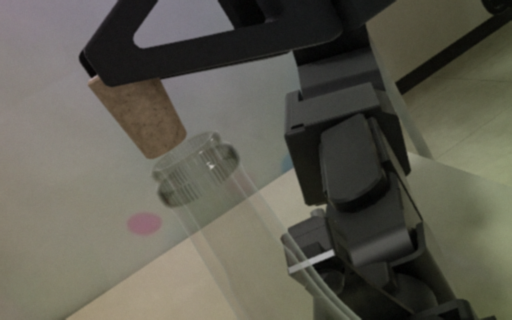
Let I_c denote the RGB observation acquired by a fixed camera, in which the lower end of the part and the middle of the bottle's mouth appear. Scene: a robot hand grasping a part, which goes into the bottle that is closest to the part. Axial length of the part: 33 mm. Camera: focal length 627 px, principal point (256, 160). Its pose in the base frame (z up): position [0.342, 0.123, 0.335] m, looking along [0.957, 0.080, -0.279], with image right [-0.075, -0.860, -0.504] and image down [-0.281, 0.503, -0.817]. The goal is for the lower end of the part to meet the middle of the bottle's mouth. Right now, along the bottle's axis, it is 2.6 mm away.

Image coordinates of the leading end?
(167, 147)
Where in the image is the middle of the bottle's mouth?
(182, 150)
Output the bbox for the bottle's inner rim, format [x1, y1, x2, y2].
[155, 132, 209, 168]
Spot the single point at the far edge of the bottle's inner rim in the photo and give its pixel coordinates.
(178, 145)
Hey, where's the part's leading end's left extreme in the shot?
(147, 160)
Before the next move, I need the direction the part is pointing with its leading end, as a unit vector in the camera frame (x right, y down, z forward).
[0.50, 0.82, 0.28]
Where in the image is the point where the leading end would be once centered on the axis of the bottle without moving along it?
(178, 144)
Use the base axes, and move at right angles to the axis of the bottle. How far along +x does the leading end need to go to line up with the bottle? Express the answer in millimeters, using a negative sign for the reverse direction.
-5.0
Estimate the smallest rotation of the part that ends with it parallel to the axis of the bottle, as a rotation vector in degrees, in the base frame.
[-1, 0, 0]
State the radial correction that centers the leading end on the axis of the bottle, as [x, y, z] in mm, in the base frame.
[-5.0, -4.7, 0.0]
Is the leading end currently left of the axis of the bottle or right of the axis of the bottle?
Left
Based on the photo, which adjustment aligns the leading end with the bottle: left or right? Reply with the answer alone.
Right
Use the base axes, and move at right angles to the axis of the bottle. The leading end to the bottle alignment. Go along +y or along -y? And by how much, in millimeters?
4.7 mm -y
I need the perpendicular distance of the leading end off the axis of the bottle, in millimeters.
6.9
